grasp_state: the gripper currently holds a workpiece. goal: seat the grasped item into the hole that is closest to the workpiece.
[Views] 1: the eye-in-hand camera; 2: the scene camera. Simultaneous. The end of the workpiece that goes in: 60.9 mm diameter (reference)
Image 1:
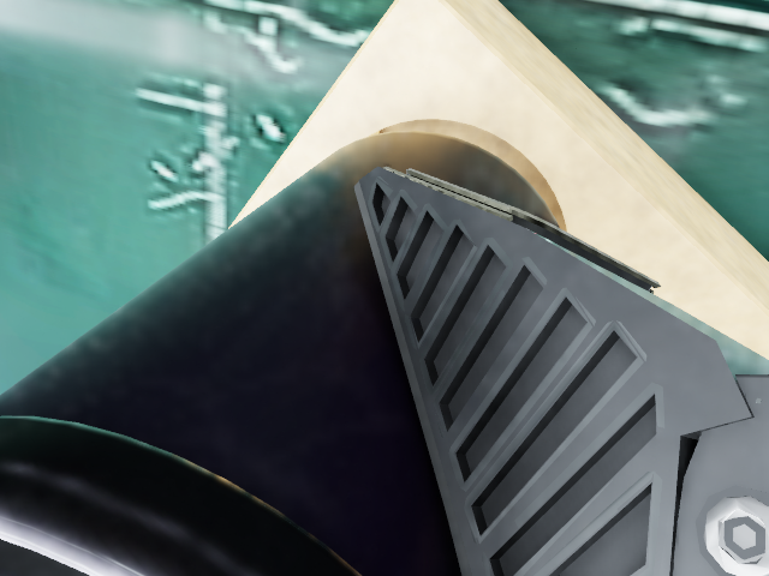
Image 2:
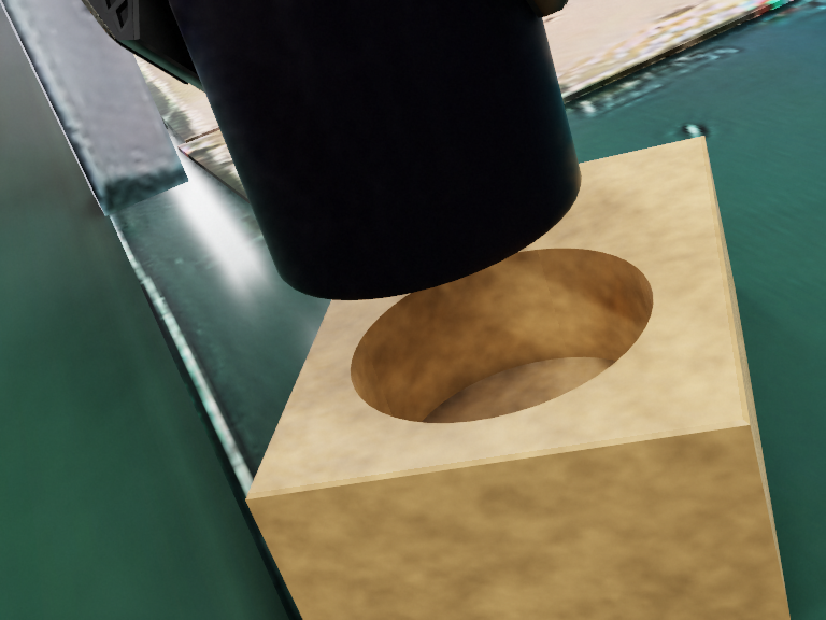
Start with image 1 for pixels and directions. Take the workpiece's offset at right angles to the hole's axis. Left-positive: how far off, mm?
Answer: -3.3 mm

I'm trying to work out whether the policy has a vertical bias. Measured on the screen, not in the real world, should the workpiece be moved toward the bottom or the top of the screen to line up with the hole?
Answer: Bottom

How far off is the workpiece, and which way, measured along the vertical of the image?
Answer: 5.6 mm toward the top

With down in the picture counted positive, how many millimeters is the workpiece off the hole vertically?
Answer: -5.6 mm
